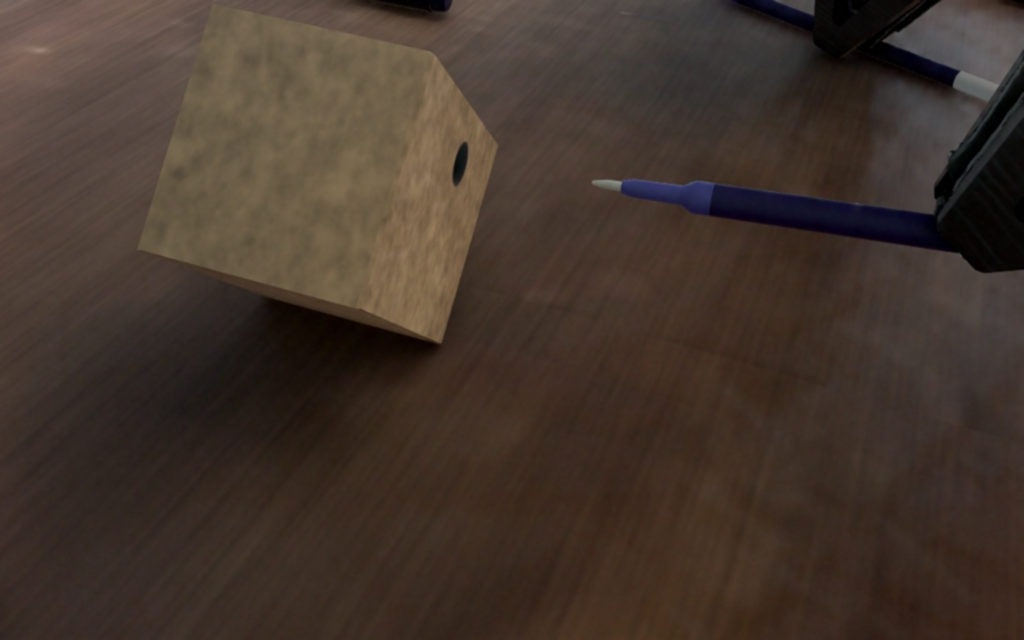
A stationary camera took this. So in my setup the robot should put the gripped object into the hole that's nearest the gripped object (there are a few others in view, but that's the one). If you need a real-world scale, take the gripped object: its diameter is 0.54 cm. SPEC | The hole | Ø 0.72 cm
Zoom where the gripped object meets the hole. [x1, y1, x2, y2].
[400, 0, 850, 450]
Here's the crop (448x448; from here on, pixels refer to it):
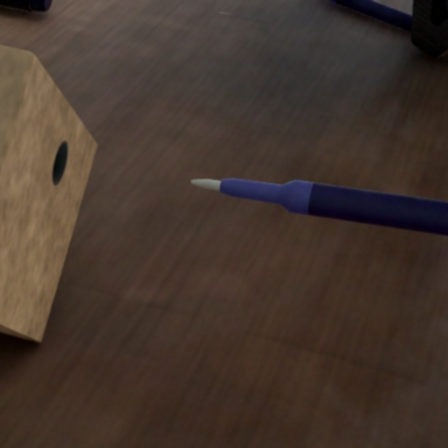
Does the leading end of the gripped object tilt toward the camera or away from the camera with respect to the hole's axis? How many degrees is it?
away, 3°
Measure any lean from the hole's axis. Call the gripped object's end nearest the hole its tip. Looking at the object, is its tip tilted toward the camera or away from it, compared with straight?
away
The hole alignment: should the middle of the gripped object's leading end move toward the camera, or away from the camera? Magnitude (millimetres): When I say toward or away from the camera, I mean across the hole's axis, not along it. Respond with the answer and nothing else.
away, 3.1 mm
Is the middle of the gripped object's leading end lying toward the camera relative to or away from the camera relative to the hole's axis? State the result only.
toward
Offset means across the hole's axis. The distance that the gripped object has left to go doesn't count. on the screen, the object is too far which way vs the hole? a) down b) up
b
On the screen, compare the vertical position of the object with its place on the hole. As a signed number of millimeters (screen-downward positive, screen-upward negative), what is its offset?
-2.1 mm
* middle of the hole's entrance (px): (60, 163)
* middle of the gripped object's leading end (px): (191, 181)
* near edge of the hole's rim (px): (54, 162)
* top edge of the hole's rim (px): (64, 142)
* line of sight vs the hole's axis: 74°
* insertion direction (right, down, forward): [-0.95, -0.25, 0.20]
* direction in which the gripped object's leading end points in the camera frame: [-0.95, -0.17, 0.26]
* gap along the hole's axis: 23.7 mm
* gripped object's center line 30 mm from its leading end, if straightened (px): (370, 224)
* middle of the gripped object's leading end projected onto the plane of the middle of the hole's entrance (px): (58, 149)
